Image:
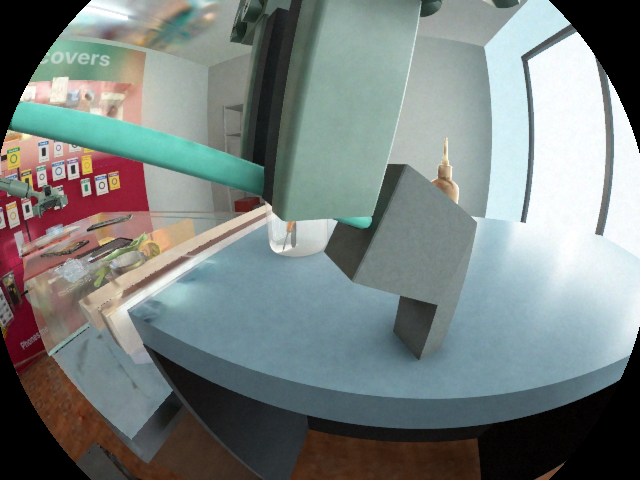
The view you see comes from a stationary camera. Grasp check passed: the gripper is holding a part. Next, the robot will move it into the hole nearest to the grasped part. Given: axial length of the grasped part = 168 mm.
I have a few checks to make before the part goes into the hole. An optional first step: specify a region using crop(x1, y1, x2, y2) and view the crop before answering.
crop(310, 170, 410, 270)
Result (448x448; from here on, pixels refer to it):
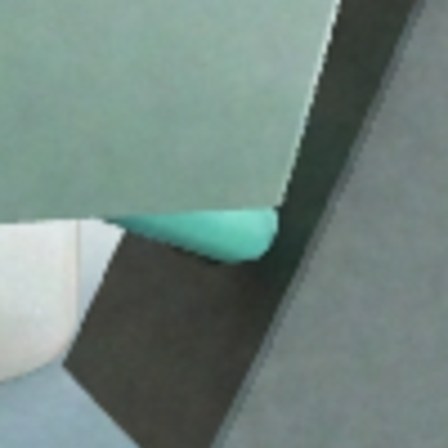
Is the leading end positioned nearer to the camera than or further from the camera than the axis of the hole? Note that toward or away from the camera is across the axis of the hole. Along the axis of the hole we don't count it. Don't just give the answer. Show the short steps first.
Leading end at (246, 223), hole at (206, 203)
Gap along the axis ≈ 0.9 mm
Pushed straight in, it lands at (255, 228)
Its miss has a component of 54.8 px nearer to the camera
Scale that way ≈ 6.72 px/mm
Offset = 54.8 / 6.72 = 8.2 mm
Answer: Nearer
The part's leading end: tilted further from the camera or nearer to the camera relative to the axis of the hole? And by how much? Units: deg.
Further, 16 degrees
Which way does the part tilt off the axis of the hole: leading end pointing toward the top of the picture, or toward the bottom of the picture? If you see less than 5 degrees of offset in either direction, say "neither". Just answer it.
neither
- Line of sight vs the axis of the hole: 60 degrees
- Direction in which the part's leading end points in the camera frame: [0.76, 0.19, 0.62]
